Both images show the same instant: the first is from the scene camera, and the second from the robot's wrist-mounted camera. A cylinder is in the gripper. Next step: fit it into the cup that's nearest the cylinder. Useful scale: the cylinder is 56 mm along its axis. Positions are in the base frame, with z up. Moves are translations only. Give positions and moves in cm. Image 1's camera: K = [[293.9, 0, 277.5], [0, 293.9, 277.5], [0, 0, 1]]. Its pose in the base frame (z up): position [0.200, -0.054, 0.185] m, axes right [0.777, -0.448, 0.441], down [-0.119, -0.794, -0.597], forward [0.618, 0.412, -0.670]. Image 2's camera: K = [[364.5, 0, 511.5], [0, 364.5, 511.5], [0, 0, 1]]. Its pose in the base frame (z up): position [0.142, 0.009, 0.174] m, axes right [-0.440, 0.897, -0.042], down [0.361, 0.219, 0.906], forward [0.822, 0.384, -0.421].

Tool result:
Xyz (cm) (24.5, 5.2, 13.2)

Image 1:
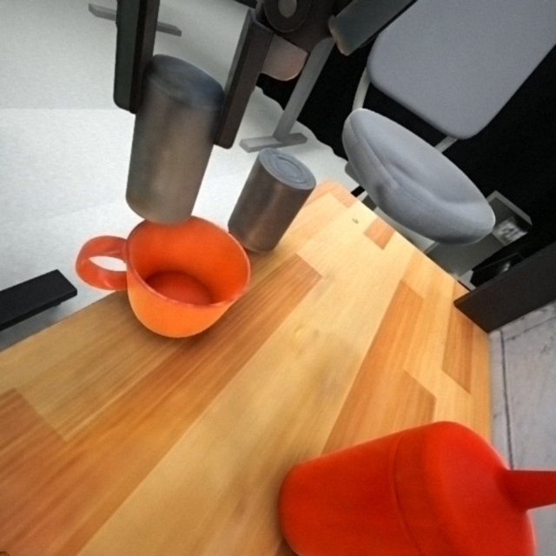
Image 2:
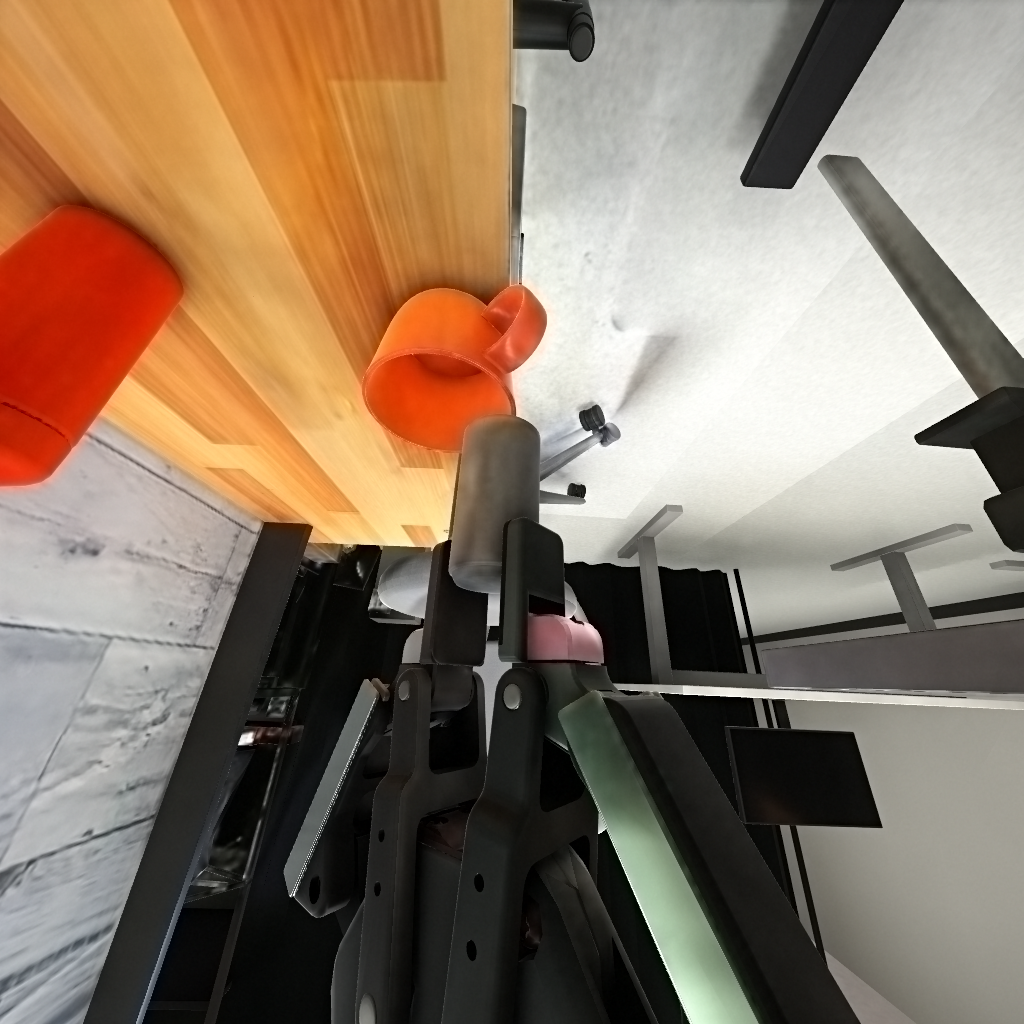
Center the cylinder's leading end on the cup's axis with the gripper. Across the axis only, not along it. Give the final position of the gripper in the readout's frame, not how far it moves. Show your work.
Now at (24.5, 5.2, 13.2)
Move by (1.2, -2.2, 0.0)
x: 24.5 + 1.2 = 25.7
y: 5.2 - 2.2 = 3.0
z: 13.2 + 0.0 = 13.2
=> (25.7, 3.0, 13.2)
